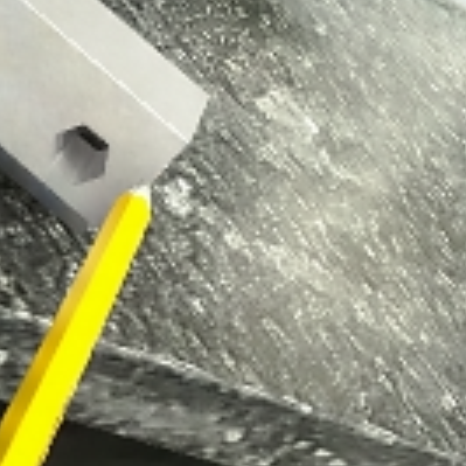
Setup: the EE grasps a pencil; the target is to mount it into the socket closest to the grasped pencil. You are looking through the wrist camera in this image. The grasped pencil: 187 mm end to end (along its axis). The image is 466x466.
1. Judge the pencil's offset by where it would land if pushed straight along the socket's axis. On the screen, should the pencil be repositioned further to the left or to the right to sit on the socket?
It should be repositioned further to the left.

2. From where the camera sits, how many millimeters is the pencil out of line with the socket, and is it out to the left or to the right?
15 mm, to the right

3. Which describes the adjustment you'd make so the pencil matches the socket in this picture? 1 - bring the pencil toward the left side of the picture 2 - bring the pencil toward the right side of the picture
1

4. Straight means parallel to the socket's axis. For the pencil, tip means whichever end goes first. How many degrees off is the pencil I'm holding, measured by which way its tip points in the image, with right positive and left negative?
3°

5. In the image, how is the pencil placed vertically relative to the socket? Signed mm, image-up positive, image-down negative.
-4 mm

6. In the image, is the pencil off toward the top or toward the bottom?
Bottom

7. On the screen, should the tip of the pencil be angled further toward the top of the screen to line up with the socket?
No
